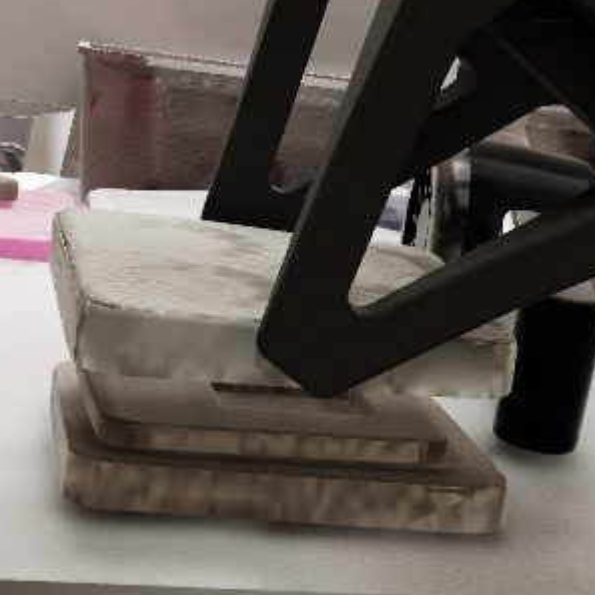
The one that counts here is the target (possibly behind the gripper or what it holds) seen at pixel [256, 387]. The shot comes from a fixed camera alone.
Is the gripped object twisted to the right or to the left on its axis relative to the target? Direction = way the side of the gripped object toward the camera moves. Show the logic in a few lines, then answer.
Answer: Across its leading end, its midline runs from (59, 307) to (482, 334)
Matched to the target, that would run from (58, 303) to (485, 338)
So it's rolled about 4° to the right
Final answer: Right
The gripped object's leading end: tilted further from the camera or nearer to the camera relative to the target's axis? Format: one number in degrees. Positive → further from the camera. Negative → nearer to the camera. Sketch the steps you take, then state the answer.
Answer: If it were straight, the gripped object would be seen about 80° from end-on
It's seen about 75° from end-on
Its top leans 80 - 75 = 5° nearer to the camera, so its leading end points further from the camera
Final answer: 5
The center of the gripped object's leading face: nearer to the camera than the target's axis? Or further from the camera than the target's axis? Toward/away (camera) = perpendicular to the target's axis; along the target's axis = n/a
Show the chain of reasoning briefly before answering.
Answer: Leading end at (280, 321), target at (256, 387)
Gap along the axis ≈ 18.3 mm
Pushed straight on, it lands at (269, 420)
Its miss has a component of 31.4 px nearer to the camera
Scale that way ≈ 1.21 px/mm
Offset = 31.4 / 1.21 = 26.0 mm
Final answer: Nearer
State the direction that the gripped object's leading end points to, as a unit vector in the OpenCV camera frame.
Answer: [-0.15, 0.96, 0.25]
